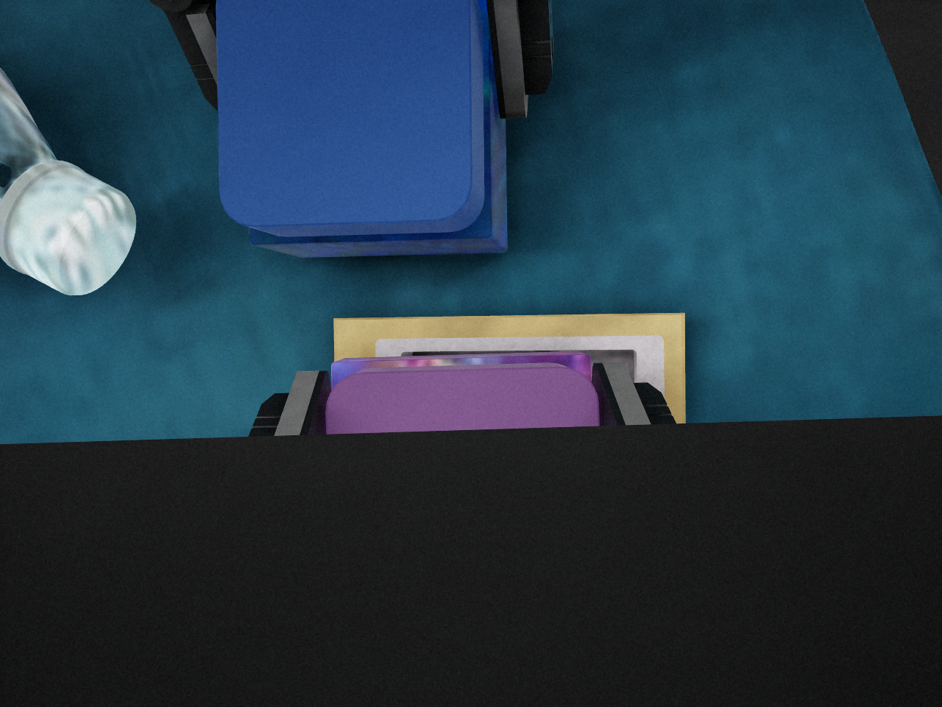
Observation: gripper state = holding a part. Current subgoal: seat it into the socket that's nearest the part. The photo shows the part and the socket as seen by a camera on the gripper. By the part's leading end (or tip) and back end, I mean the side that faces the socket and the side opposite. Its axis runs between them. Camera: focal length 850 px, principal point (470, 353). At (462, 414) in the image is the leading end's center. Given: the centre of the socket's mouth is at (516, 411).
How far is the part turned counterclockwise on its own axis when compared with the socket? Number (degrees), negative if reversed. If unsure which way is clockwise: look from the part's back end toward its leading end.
+1
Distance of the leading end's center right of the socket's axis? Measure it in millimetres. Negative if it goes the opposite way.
-13.5
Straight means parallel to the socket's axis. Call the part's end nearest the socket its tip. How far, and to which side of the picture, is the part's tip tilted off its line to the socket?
9° to the left
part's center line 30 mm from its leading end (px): (462, 428)
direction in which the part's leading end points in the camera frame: [-0.01, -0.03, 1.00]
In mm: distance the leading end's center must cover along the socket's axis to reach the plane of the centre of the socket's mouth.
Unclear from nearly end-on: probably 0 to 18 mm. A look from the side would help.
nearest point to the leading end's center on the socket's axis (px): (514, 414)
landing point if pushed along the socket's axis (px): (466, 412)
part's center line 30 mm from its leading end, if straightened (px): (441, 427)
